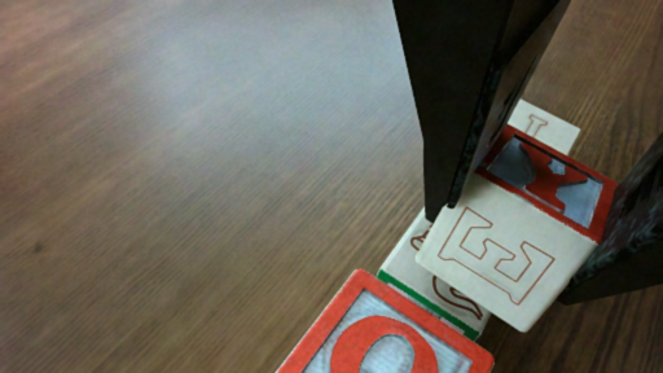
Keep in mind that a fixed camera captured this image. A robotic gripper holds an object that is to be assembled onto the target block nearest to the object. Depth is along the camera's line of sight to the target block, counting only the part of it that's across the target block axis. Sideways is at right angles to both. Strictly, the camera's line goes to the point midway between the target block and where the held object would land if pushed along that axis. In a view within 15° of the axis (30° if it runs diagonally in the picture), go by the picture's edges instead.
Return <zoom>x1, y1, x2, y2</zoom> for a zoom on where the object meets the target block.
<zoom>343, 53, 663, 373</zoom>
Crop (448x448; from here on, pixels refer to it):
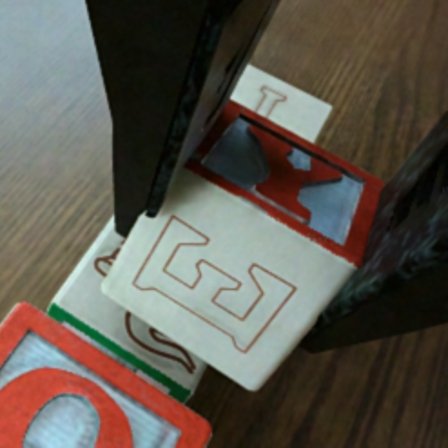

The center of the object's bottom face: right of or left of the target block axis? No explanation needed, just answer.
right

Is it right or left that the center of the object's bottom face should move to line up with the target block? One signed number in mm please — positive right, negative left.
-7.4

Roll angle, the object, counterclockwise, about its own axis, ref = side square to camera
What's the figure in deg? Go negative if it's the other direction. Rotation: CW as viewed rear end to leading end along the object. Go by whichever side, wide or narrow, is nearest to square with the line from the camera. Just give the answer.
2

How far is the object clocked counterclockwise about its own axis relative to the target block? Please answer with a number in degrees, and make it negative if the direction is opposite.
-1

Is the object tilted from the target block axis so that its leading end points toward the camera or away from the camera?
toward

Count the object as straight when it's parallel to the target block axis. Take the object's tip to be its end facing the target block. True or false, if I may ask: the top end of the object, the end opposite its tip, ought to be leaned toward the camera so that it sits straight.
True
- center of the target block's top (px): (155, 288)
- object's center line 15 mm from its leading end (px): (239, 237)
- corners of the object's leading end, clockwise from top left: (156, 216), (293, 299), (255, 397), (96, 292)
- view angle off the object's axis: 53 deg
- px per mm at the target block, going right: 5.5
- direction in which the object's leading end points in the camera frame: [-0.27, 0.75, 0.60]
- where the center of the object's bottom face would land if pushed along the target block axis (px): (191, 308)
